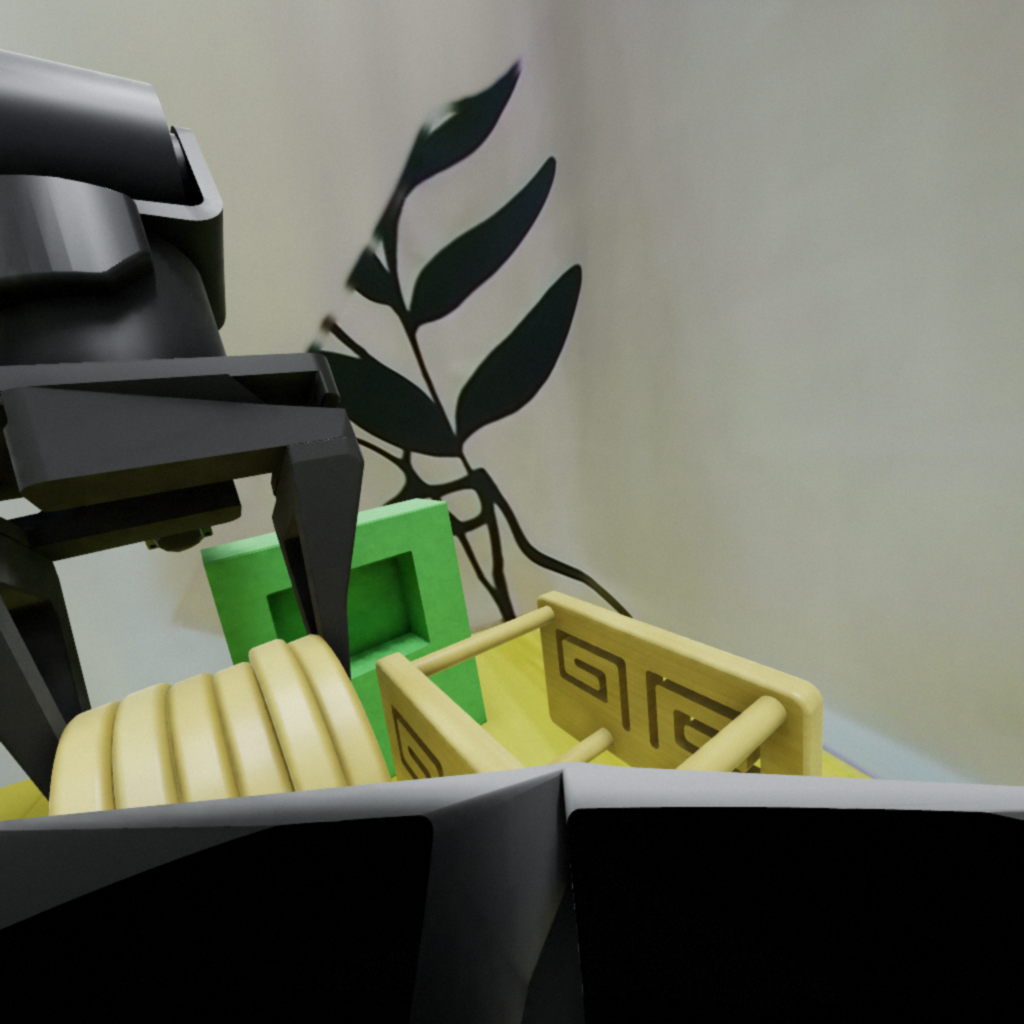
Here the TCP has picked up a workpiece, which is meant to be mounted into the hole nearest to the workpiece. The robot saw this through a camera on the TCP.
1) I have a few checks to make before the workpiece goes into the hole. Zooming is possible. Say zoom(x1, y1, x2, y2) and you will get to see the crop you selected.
zoom(210, 360, 700, 850)
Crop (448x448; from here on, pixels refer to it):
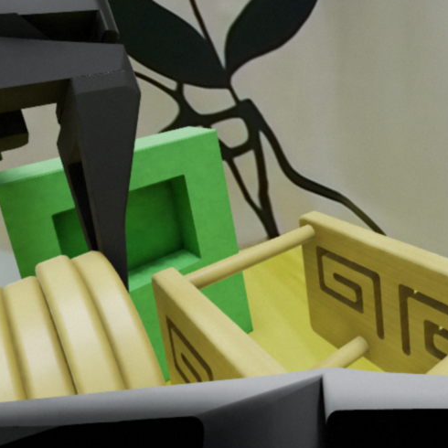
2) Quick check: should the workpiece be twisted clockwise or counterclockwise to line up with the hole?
counterclockwise
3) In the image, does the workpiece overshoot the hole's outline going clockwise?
Yes.
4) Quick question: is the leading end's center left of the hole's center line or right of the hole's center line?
right
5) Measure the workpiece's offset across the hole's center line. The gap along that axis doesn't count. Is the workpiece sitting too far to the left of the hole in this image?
No
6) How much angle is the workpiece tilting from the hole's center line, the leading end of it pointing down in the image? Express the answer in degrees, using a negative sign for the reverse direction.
-1
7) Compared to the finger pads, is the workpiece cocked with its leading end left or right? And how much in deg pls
left, 41°
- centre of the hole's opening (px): (134, 239)
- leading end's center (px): (249, 301)
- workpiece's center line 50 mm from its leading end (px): (326, 361)
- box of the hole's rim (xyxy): [50, 174, 201, 314]
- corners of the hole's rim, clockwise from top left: (50, 214), (184, 174), (201, 259), (78, 314)
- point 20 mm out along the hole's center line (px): (145, 249)
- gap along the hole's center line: 104.8 mm
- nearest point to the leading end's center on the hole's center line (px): (213, 307)
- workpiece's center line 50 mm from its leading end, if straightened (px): (327, 358)
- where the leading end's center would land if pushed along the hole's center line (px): (162, 237)
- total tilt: 1°
